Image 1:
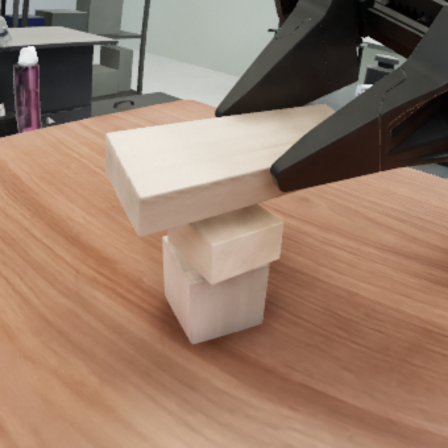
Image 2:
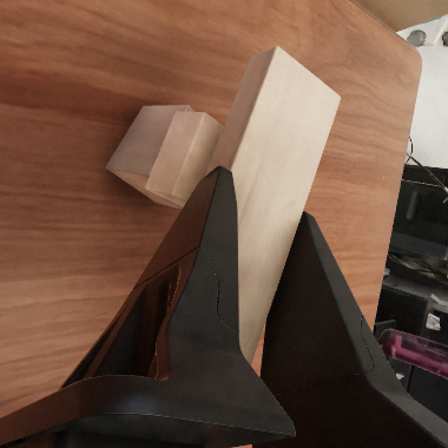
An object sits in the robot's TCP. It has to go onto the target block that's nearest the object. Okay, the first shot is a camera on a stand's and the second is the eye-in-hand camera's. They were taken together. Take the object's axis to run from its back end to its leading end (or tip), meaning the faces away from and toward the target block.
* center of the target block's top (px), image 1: [224, 211]
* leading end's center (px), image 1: [246, 173]
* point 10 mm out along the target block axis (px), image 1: [226, 184]
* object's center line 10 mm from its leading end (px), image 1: [253, 148]
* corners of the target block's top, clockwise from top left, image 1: [165, 200], [234, 185], [286, 221], [211, 245]
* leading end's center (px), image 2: [237, 205]
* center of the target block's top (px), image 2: [219, 171]
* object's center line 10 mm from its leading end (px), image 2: [255, 207]
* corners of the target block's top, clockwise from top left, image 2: [205, 109], [261, 151], [231, 226], [170, 195]
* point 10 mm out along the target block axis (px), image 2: [240, 175]
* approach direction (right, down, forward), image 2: [-0.71, -0.18, 0.68]
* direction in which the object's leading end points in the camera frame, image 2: [-0.57, -0.05, 0.82]
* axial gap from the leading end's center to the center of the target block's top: 11.4 mm
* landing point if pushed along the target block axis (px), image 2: [213, 200]
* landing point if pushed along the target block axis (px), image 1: [243, 203]
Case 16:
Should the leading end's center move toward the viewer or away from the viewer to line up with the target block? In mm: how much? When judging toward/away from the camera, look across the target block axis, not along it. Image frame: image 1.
toward, 7.4 mm
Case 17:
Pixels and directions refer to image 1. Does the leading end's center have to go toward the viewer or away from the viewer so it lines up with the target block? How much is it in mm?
toward, 7.4 mm
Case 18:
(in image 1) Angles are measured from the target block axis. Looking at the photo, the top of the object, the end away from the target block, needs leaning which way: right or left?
left
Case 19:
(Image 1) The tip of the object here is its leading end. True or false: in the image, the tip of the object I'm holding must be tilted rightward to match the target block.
True
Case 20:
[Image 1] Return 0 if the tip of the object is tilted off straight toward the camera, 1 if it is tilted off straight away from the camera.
1
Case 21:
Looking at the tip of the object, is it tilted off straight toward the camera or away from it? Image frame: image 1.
Away
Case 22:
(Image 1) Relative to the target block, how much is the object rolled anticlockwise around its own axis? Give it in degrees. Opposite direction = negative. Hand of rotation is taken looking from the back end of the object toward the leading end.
-1
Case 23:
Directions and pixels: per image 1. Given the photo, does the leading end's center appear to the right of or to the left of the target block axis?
right
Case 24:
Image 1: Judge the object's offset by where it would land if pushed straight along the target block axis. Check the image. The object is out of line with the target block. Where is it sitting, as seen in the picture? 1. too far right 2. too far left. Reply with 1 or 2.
1
